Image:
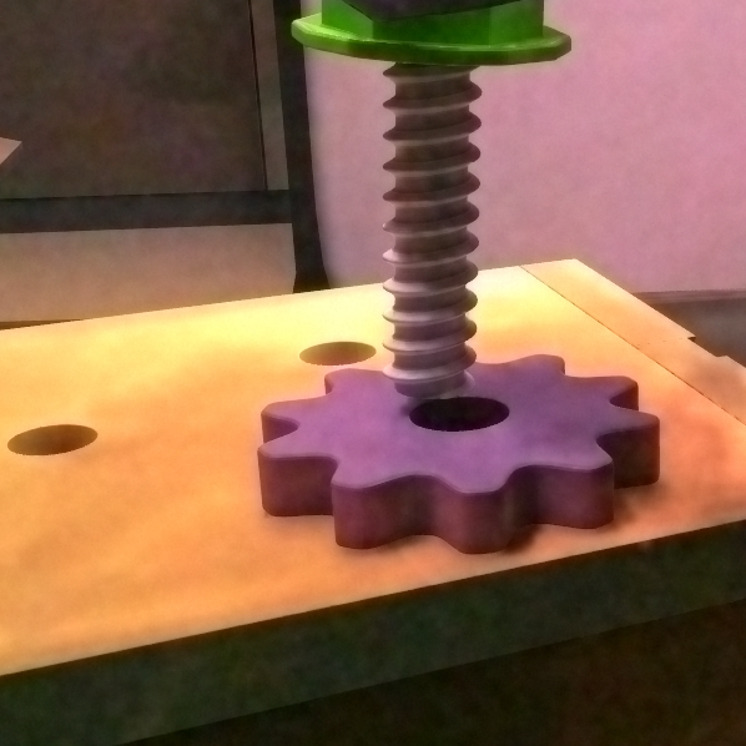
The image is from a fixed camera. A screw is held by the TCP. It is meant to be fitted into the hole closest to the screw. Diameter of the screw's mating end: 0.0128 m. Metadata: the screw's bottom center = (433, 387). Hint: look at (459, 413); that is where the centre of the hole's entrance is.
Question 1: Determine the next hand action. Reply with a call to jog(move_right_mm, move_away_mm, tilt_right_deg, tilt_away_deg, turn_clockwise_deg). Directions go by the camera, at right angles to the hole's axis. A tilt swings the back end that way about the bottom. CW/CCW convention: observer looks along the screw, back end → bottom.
jog(3.3, -3.7, -4, -1, 0)

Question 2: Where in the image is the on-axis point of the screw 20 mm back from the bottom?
(435, 245)

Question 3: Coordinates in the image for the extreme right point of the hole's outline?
(509, 410)

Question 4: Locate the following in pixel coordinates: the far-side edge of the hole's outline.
(458, 396)

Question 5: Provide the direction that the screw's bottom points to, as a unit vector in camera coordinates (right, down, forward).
[-0.08, 0.94, 0.33]

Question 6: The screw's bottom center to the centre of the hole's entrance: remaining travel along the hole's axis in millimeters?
2.5 mm

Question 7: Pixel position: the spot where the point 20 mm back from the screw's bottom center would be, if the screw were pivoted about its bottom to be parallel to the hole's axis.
(425, 246)

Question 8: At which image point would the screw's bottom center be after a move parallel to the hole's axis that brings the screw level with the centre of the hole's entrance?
(434, 404)
